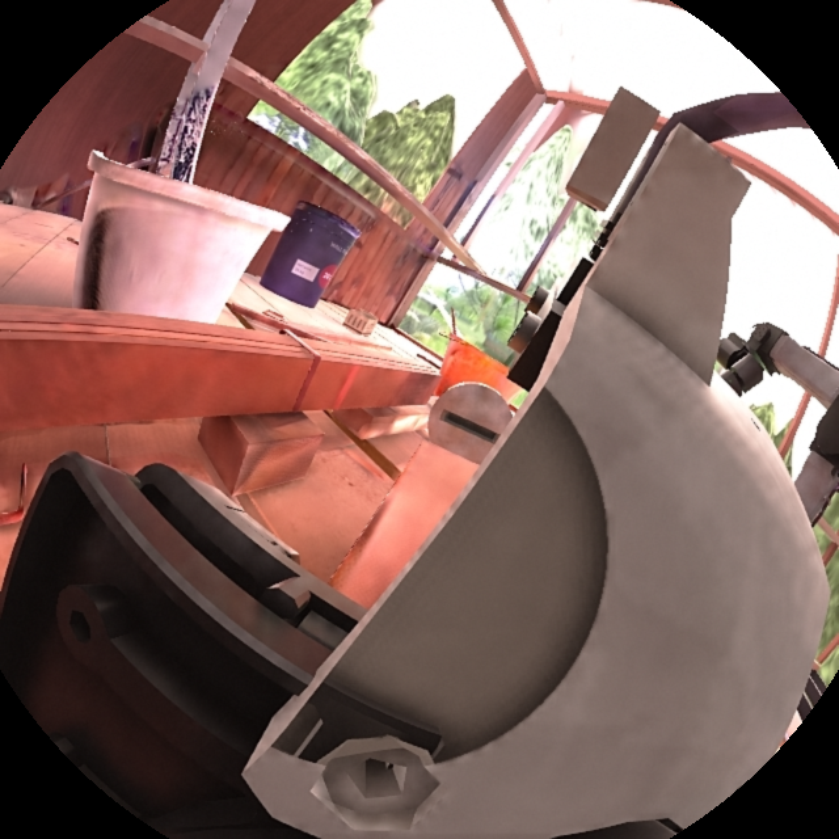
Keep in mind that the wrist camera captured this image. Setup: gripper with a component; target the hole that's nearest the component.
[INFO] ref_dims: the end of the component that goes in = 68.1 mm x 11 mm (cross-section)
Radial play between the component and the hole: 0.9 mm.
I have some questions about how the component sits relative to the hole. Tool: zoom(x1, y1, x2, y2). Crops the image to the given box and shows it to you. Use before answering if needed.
zoom(350, 340, 520, 510)
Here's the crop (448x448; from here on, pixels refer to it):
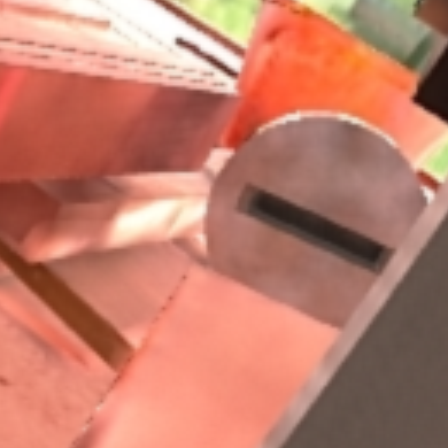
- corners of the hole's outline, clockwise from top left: [256, 188], [388, 249], [376, 272], [245, 212]
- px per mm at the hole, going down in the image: 2.0
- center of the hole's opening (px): [317, 230]
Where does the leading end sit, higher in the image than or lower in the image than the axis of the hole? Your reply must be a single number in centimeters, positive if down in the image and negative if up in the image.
-1.03
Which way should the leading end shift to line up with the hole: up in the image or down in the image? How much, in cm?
down, 1.03 cm
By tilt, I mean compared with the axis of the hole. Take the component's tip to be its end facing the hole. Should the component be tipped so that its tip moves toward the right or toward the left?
Its tip should move toward the left.
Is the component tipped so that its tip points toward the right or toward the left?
Its tip points toward the right.
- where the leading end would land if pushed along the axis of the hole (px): [308, 209]
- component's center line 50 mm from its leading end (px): [271, 404]
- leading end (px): [292, 326]
